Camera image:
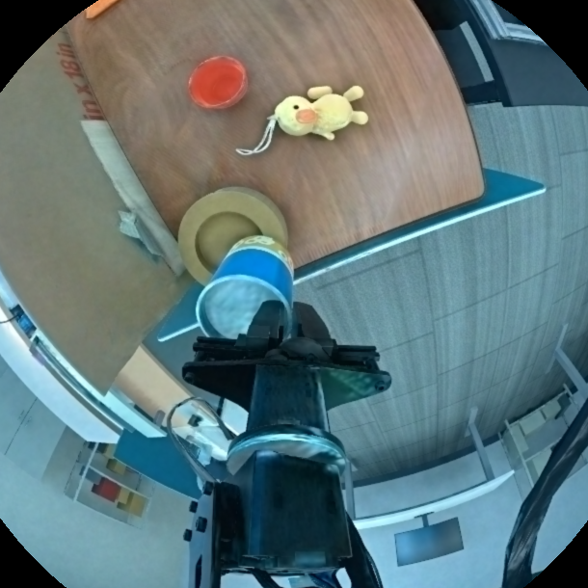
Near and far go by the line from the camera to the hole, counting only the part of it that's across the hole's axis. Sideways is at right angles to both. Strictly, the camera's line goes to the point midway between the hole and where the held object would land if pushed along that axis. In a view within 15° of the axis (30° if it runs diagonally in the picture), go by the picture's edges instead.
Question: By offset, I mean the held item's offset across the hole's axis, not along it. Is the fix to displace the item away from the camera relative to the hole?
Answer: No
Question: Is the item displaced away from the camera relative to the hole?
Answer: Yes
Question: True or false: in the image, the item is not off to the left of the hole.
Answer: True
